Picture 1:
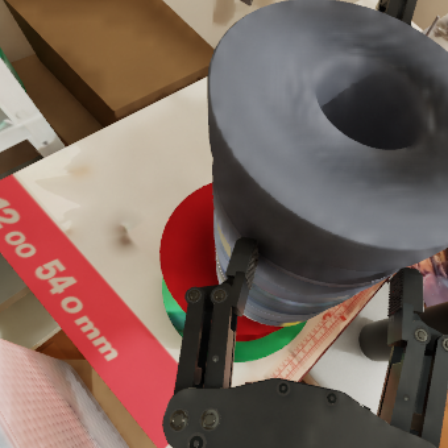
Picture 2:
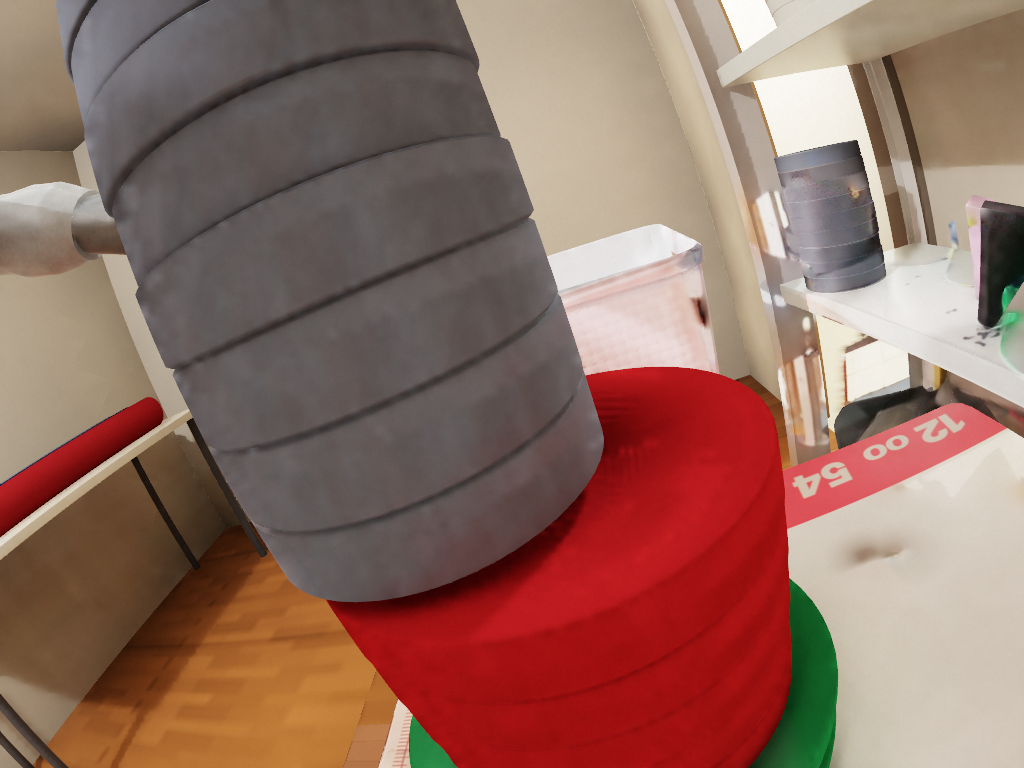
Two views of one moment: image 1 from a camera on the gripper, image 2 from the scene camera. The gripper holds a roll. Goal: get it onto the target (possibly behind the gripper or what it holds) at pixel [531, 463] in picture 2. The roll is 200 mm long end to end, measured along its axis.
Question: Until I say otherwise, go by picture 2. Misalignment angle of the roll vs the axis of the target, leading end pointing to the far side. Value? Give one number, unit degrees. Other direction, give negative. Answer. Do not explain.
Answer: 2
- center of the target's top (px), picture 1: (249, 248)
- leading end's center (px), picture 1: (279, 263)
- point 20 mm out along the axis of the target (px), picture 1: (250, 241)
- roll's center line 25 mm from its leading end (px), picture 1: (284, 255)
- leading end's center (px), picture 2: (435, 483)
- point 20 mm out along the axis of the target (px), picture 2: (513, 414)
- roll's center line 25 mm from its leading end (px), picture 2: (406, 422)
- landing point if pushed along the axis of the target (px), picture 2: (442, 499)
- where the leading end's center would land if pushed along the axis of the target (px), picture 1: (278, 266)
